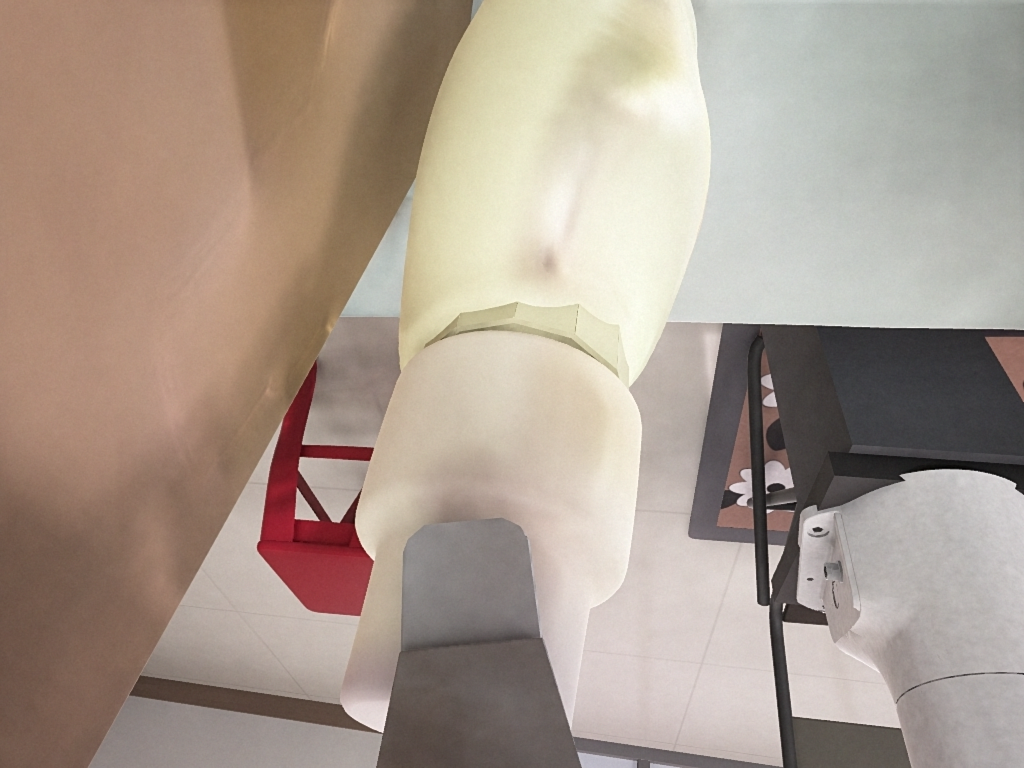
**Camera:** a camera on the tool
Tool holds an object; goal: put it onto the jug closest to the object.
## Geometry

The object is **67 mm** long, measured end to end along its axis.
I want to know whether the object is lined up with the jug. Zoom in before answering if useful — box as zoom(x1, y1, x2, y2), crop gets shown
zoom(230, 210, 670, 650)
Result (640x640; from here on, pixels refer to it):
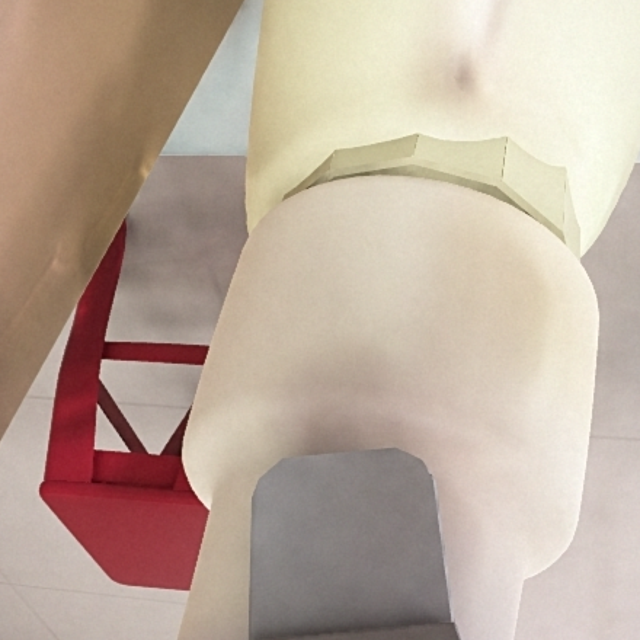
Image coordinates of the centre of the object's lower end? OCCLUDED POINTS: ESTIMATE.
[417, 300]
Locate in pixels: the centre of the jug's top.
[420, 280]
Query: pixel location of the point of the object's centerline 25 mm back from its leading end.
[389, 436]
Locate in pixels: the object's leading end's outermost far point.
[398, 392]
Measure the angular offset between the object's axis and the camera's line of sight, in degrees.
52.8 degrees
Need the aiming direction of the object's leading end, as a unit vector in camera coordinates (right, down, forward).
[0.17, -0.75, 0.64]
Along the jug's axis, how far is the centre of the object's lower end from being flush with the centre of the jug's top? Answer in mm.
4.4 mm
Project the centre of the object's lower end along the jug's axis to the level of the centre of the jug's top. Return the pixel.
[421, 281]
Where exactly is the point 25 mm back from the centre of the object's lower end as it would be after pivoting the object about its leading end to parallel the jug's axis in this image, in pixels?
[391, 429]
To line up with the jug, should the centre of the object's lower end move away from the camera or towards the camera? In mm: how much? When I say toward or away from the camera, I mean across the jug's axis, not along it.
Towards, 0.2 mm
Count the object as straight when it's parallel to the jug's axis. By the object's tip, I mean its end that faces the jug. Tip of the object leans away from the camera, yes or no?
No
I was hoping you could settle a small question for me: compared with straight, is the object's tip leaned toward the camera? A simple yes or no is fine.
Yes
